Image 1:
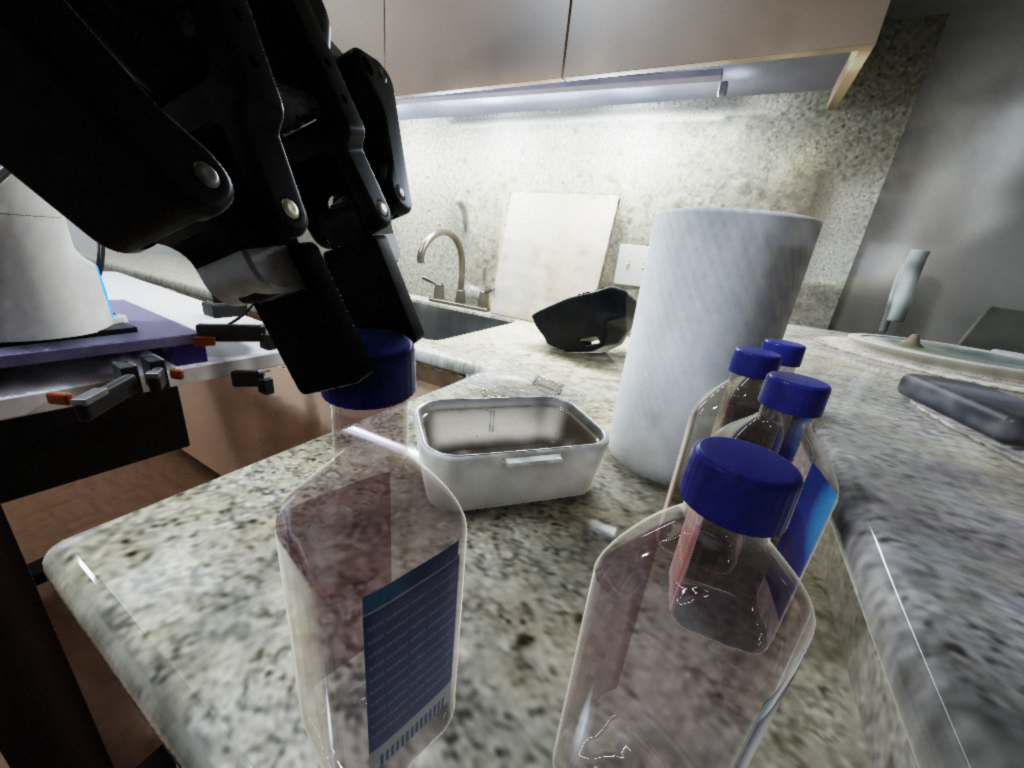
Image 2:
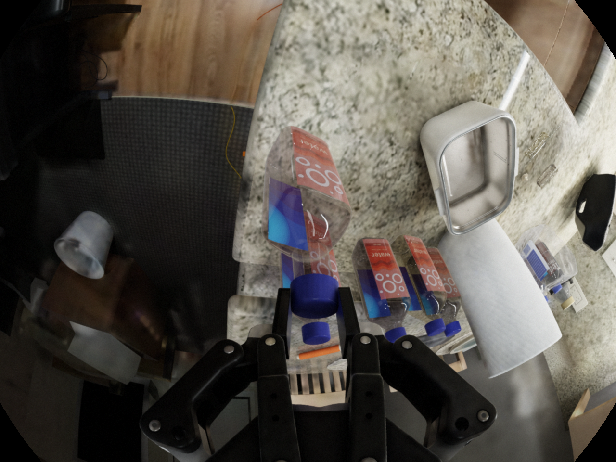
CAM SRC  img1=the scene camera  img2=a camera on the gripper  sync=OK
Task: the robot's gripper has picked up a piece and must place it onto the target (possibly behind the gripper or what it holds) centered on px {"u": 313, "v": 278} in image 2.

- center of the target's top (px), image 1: (371, 402)
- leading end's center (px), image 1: (370, 387)
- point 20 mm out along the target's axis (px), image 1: (369, 347)
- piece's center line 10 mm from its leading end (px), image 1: (368, 360)
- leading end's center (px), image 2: (314, 286)
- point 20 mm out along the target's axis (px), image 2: (317, 306)
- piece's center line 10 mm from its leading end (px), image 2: (314, 300)
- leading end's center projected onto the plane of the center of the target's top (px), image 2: (313, 278)
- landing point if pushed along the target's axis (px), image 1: (370, 402)
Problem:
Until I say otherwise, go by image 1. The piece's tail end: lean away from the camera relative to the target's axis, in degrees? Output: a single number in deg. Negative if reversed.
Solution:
-6
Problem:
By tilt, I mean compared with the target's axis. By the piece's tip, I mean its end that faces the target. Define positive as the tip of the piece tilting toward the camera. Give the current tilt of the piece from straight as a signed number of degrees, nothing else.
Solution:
-6
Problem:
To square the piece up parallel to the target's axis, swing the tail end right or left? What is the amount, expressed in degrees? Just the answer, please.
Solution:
right, 2 degrees
